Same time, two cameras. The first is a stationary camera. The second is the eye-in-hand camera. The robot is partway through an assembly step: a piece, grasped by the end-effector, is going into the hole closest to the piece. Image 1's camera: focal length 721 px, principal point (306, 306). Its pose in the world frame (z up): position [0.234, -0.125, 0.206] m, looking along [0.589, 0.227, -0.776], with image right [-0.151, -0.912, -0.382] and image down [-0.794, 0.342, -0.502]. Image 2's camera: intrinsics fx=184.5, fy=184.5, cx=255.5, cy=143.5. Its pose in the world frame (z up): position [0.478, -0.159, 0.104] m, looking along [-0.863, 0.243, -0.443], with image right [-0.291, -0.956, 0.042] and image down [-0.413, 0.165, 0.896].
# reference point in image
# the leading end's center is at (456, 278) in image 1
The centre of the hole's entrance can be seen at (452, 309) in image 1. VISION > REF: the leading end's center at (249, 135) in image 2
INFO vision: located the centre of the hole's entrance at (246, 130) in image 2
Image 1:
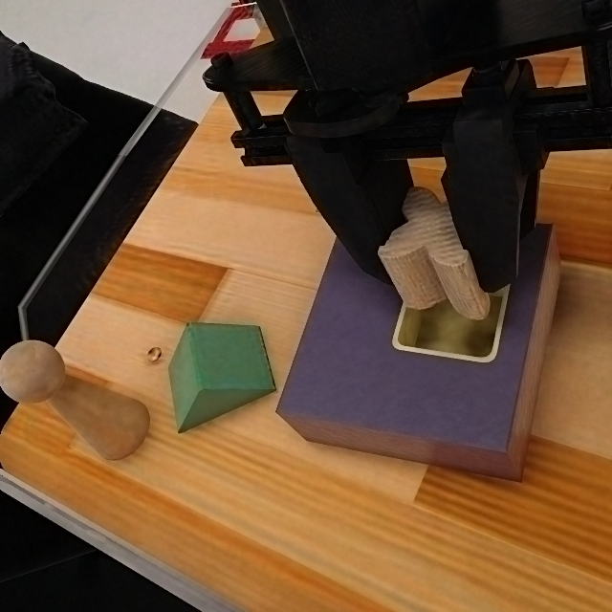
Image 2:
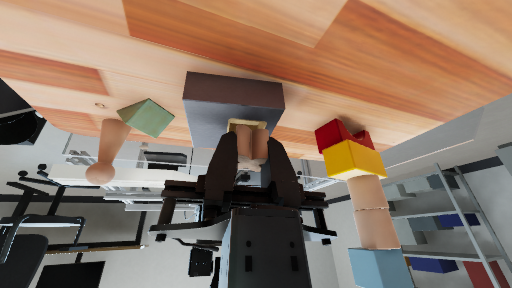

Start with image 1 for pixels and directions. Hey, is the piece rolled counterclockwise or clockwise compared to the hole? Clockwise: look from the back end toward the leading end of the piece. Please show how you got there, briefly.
Across its leading end, its midline runs from (416, 274) to (499, 282)
Matched to the hole, that would run from (415, 277) to (500, 279)
So it's rolled about 5° clockwise
Final answer: clockwise

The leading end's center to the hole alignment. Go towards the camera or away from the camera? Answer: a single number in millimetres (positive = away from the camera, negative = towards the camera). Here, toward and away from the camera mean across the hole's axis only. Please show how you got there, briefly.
Image 1: leading end at (456, 278), hole at (452, 309)
Image 2: leading end at (249, 135), hole at (246, 130)
Let g be the gap along the axis, d the offset away from image 1's camera, and s the offset to the right in image 1
s ≈ 4.7 mm
In image 1 it looks 7.5 mm out along the axis: 0.55 g + 0.84 d - 0.02 s = 7.5
In image 2 it looks 4.4 mm out along the axis: 0.86 g - 0.47 d - 0.19 s = 4.4
Solving: g = 8.2 mm, d = 3.7 mm
Final answer: -3.7

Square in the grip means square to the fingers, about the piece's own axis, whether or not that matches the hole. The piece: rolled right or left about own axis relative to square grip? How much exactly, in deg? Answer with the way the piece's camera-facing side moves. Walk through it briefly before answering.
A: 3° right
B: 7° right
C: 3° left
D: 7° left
Across its leading end, its midline runs from (416, 274) to (499, 282)
Square in the fingers, that would run from (416, 276) to (500, 280)
So it's rolled about 3° left
Final answer: C

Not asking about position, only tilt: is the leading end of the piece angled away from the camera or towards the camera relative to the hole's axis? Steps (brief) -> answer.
If it were straight, the piece would be seen about 35° from end-on
It's seen about 40° from end-on
Its back end leans 40 - 35 = 5° away from the camera, so its leading end points towards the camera
Final answer: towards
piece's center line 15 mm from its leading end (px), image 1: (442, 245)
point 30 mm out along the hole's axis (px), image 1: (426, 251)
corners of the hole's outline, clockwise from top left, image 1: (418, 265), (509, 270), (490, 358), (394, 347)
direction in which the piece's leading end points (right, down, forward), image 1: [0.41, 0.56, 0.72]
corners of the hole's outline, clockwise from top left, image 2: (230, 119), (266, 122), (258, 139), (227, 137)
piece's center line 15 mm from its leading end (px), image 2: (249, 152)
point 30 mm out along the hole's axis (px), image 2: (246, 163)
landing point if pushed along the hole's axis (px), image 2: (249, 126)
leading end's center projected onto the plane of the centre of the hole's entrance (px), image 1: (462, 293)

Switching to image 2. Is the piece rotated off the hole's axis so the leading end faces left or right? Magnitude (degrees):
2° right

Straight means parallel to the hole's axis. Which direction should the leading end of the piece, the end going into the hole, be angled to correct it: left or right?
left

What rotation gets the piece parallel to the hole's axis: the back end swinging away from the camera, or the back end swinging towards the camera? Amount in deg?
4° away

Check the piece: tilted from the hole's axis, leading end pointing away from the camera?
yes
